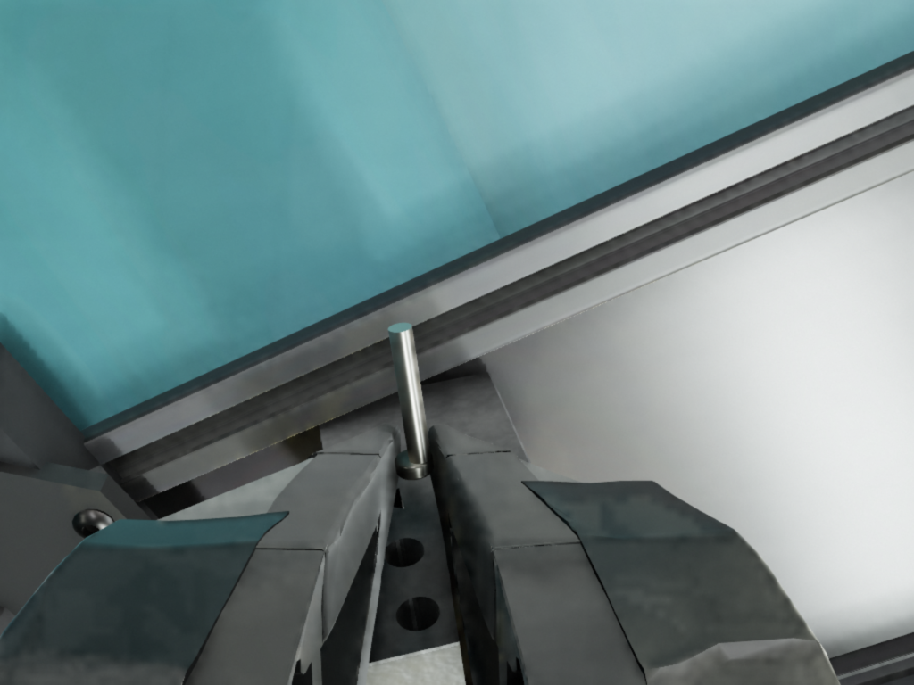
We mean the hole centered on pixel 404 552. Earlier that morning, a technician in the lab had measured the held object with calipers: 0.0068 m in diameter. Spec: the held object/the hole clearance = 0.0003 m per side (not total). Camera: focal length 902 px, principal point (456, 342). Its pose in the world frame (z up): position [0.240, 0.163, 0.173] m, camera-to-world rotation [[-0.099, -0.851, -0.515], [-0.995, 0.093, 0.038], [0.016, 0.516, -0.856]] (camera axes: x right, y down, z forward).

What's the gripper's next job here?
Tilt the held object's rear end 7° towards the camera, pivoting on its leading end. Shift the held object 4 mm left and 5 mm towards the camera. Then slide it straight in.
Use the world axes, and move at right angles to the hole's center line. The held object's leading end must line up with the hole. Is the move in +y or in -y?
+y
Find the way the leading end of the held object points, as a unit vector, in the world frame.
[-0.99, -0.01, 0.12]
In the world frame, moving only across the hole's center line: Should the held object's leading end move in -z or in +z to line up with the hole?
+z
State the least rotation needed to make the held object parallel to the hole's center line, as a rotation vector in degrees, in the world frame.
[0, -7, -1]
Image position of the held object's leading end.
(415, 470)
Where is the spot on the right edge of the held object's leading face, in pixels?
(434, 467)
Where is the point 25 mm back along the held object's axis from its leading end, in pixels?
(395, 344)
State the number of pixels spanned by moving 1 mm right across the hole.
5.5
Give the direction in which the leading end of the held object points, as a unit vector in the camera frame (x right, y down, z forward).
[0.11, 0.91, 0.40]
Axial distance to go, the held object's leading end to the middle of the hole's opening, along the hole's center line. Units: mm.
14 mm
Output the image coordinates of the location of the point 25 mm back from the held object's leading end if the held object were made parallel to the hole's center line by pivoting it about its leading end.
(396, 352)
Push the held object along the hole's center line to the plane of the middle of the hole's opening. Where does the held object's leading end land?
(424, 530)
